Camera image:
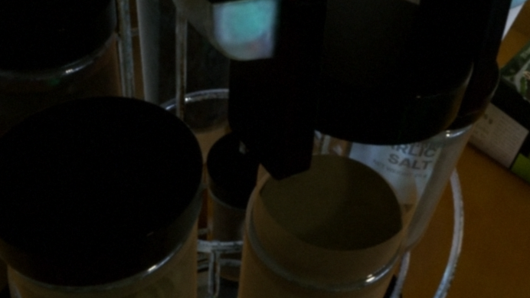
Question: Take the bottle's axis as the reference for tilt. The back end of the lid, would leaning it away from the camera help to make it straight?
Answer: No

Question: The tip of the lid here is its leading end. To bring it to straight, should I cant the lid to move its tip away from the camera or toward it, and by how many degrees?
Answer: Tip away from the camera, 8°

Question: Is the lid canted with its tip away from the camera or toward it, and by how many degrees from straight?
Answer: Tip toward the camera, 8°

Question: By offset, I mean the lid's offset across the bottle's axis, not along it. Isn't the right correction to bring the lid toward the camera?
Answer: Yes

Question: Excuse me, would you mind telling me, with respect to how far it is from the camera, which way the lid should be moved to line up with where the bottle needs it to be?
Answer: Nearer the camera

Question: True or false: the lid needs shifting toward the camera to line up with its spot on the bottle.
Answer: True
